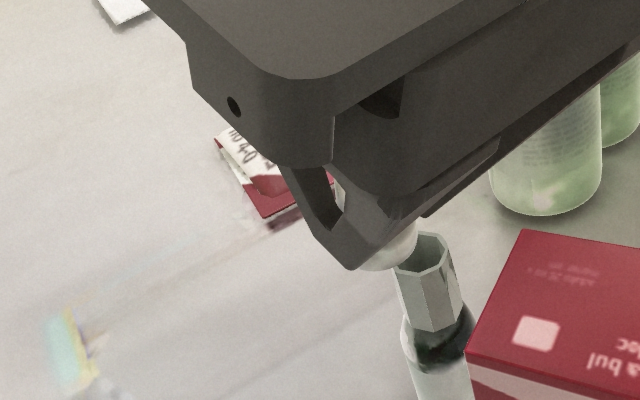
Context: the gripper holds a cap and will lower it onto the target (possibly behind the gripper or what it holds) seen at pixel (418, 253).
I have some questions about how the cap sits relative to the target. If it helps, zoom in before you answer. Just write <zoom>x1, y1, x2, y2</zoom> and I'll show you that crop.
<zoom>270, 160, 450, 340</zoom>
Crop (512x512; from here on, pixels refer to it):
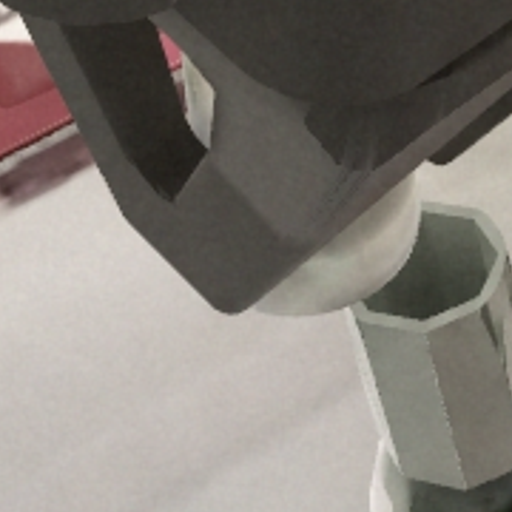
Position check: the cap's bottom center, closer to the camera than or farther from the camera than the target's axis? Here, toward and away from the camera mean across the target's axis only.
closer
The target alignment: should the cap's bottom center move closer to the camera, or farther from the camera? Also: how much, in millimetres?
farther, 6.2 mm
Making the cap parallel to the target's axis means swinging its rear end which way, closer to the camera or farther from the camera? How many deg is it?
farther, 1°
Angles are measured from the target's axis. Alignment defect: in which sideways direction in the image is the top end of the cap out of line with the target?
Right
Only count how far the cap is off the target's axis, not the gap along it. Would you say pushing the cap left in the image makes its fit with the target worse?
Yes
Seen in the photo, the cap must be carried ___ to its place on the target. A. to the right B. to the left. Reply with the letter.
A
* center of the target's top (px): [421, 264]
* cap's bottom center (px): [307, 229]
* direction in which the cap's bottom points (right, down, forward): [0.14, 0.76, 0.64]
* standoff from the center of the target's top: 14.1 mm
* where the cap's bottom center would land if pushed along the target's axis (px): [339, 335]
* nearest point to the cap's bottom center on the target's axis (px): [393, 157]
